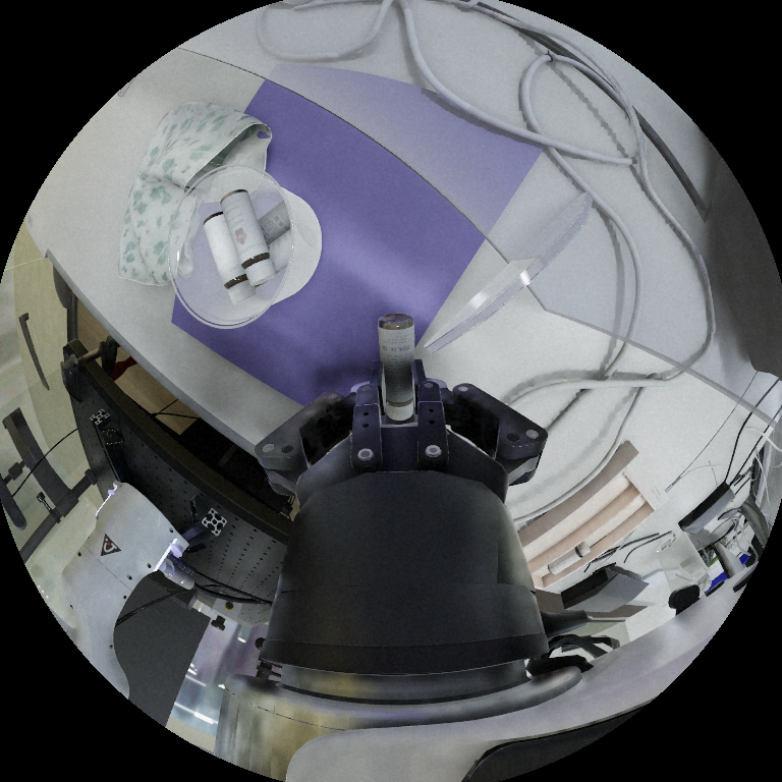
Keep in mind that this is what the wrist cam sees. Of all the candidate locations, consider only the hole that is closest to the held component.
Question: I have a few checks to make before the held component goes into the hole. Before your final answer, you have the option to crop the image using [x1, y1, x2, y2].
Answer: [310, 280, 490, 460]
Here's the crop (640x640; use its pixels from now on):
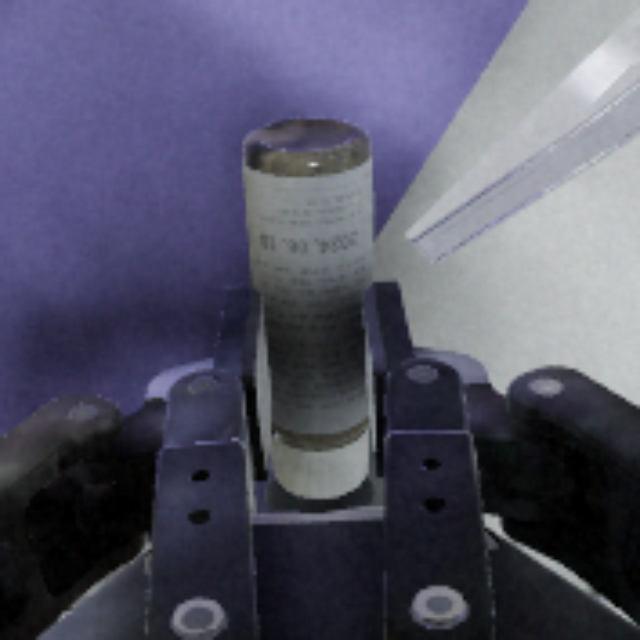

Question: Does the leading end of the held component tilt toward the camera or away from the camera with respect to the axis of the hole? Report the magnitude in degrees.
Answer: Away, 8 deg
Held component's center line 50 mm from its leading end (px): (312, 269)
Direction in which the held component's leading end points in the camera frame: [0.05, 0.83, 0.56]
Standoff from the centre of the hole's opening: 5.4 mm
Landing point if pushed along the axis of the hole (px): (321, 490)
